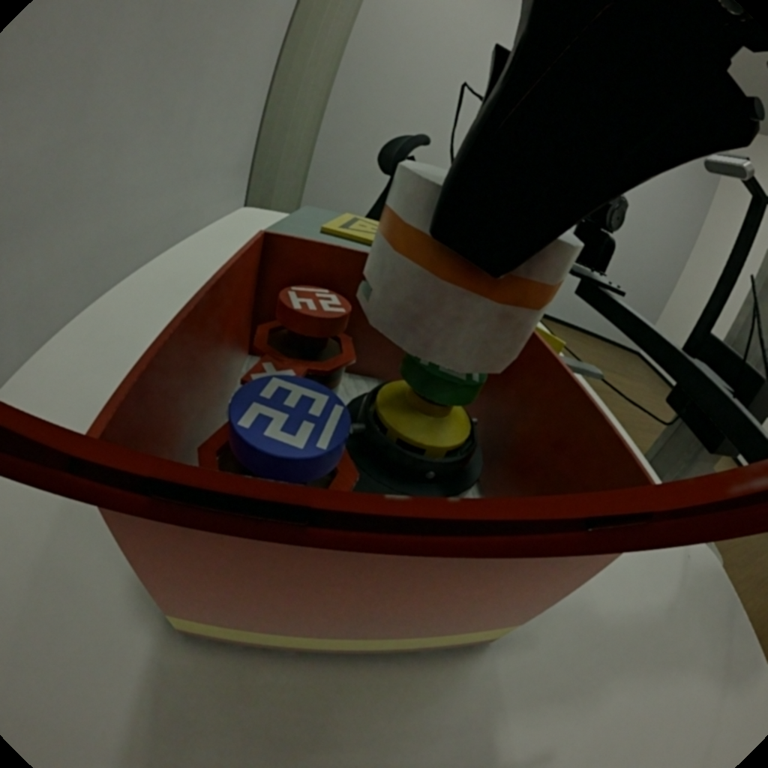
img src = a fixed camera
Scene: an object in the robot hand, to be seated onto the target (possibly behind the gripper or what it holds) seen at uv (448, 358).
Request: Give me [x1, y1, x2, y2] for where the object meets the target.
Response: [280, 160, 570, 450]
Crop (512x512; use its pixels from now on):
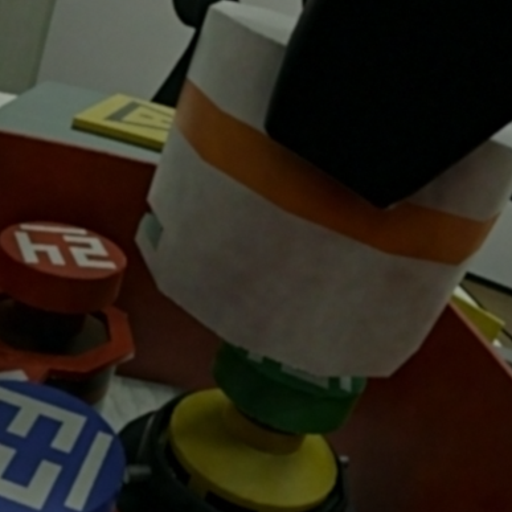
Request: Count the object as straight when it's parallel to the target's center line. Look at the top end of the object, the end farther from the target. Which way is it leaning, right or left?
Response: Right
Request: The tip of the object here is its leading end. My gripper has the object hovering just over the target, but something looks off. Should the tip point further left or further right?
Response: Further right.
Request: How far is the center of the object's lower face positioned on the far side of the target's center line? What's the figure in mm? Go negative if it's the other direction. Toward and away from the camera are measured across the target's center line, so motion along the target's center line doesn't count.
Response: 2.0
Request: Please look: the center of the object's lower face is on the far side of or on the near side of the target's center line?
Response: Far side
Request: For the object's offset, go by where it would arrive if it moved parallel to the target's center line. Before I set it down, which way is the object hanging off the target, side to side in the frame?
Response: Left
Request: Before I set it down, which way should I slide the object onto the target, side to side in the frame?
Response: Right
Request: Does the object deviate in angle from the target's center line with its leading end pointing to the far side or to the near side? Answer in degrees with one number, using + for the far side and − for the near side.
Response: 7
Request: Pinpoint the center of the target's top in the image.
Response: (297, 350)
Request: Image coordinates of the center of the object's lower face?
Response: (283, 275)
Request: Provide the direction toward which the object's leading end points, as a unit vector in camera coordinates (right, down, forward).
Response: [-0.29, 0.71, 0.65]
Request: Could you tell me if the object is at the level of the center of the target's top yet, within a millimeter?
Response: No
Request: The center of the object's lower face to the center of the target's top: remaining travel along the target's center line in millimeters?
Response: 13.9 mm
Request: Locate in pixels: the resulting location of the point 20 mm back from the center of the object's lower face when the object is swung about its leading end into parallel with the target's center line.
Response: (317, 189)
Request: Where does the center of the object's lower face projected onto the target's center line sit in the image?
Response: (321, 295)
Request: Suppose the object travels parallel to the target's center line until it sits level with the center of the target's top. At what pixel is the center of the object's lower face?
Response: (261, 331)
